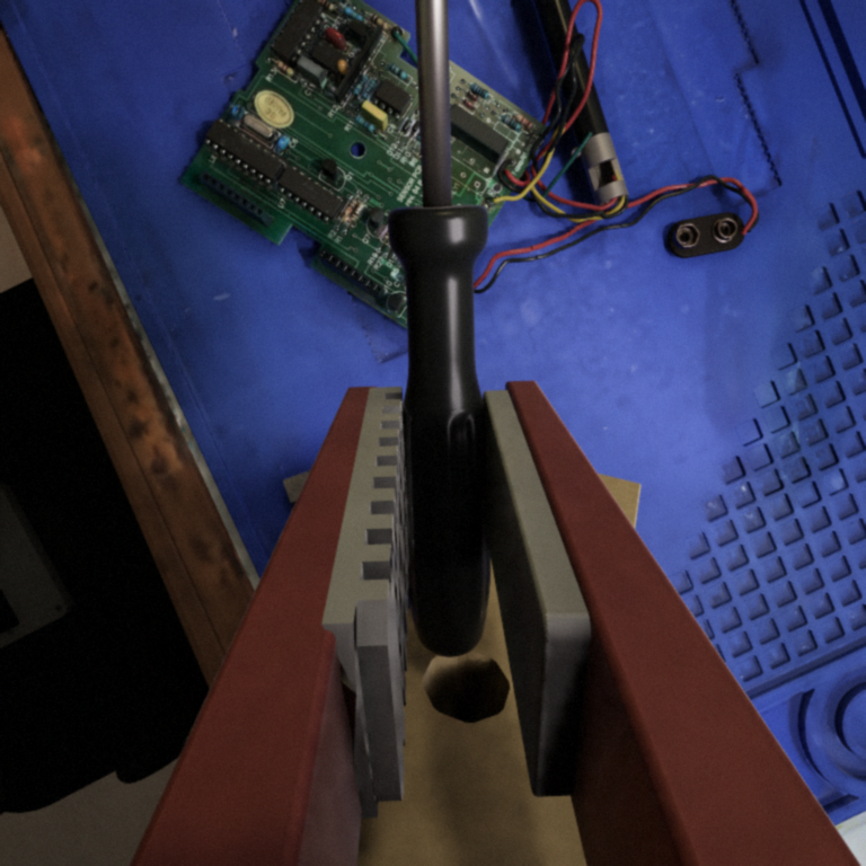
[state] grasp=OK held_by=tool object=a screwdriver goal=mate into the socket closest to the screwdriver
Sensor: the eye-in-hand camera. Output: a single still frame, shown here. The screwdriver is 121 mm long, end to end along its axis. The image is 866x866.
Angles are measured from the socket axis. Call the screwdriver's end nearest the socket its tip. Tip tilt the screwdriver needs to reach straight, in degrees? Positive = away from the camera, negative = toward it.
+3°

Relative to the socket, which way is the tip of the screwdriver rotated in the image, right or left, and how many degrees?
Right, 7 degrees

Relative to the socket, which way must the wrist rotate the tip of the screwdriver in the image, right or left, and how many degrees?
Left, 7 degrees

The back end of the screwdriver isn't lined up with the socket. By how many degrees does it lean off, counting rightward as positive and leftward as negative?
-7°

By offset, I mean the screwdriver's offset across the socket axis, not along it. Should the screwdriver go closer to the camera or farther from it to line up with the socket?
Closer

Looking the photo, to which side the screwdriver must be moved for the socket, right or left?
Right

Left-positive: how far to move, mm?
-3.2 mm
